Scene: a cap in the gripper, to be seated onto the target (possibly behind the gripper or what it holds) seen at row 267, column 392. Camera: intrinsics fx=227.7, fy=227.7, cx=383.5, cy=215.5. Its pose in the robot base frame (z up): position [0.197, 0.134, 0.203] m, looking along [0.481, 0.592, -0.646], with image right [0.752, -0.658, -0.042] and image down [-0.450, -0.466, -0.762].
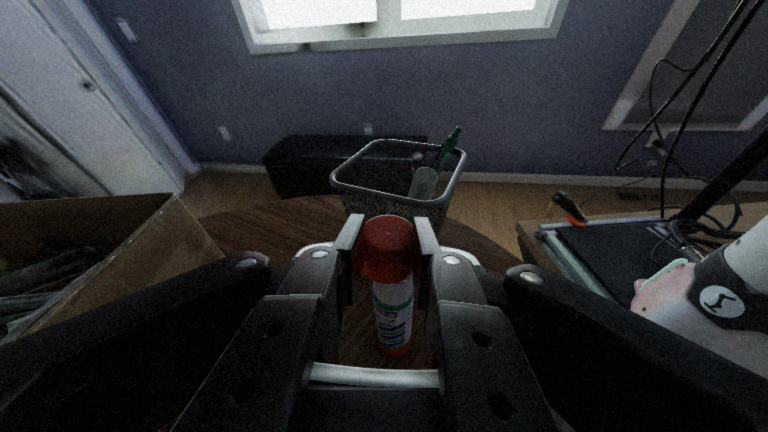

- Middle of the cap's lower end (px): (387, 262)
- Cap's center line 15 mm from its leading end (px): (388, 241)
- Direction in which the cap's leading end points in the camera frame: [-0.02, 0.76, 0.65]
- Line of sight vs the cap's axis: 38 deg
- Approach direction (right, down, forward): [0.04, 0.76, 0.65]
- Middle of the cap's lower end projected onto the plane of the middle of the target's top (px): (388, 276)

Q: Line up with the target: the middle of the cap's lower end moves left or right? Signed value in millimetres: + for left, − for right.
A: -2.5

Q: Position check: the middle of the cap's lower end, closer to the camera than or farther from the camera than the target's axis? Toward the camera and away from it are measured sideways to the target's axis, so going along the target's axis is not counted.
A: Closer

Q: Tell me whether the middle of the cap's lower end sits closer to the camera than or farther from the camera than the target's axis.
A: Closer

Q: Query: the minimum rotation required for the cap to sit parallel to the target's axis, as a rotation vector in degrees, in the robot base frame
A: [-2, -3, 0]

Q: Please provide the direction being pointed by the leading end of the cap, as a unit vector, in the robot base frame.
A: [-0.05, 0.04, -1.00]

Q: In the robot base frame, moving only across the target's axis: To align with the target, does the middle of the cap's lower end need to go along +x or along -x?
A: +x
